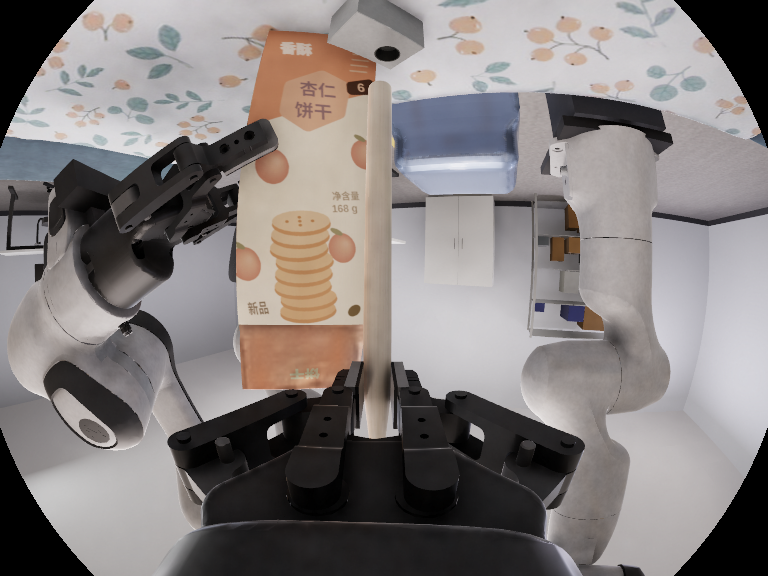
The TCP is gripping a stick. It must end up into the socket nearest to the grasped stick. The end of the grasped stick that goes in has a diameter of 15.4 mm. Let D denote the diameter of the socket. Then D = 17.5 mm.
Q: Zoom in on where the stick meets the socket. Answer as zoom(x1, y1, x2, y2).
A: zoom(290, 0, 470, 180)
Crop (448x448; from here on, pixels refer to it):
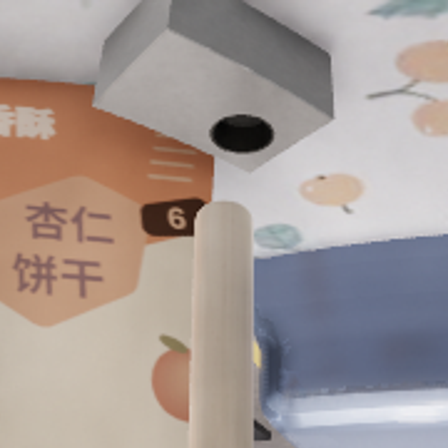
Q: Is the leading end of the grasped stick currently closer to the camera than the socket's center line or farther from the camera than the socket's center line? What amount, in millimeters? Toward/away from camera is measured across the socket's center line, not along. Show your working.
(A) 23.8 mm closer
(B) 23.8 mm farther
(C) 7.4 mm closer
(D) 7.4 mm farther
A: Leading end at [224, 211], socket at [242, 134]
Gap along the axis ≈ 37.0 mm
Pushed straight in, it lands at [227, 119]
Its miss has a component of 15.4 px closer to the camera
Scale that way ≈ 2.08 px/mm
Offset = 15.4 / 2.08 = 7.4 mm
Answer: C
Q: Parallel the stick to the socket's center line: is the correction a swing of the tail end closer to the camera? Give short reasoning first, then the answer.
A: If it were straight, the stick would be seen about 54° from end-on
It's seen about 48° from end-on
Its tail end leans 54 - 48 = 6° closer to the camera, so its leading end points farther from the camera
Answer: No
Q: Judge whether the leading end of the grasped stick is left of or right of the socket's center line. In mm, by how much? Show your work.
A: Leading end at [224, 211], socket at [242, 134]
Gap along the axis ≈ 37.0 mm
Pushed straight in, it lands at [227, 119]
Its miss has a component of 14.7 px left
Scale that way ≈ 3.43 px/mm
Offset = 14.7 / 3.43 = 4.3 mm
Answer: Left, 4.3 mm
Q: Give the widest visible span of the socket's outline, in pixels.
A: 59 px
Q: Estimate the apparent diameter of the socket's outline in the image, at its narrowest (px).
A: 35 px
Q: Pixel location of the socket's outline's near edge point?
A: [243, 116]
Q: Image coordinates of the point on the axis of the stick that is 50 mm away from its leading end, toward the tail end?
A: [221, 360]
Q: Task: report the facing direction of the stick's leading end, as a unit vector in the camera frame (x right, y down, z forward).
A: [0.01, -1.00, 0.02]
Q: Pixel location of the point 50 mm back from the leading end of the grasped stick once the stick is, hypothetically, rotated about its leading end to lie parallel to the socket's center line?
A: [219, 370]
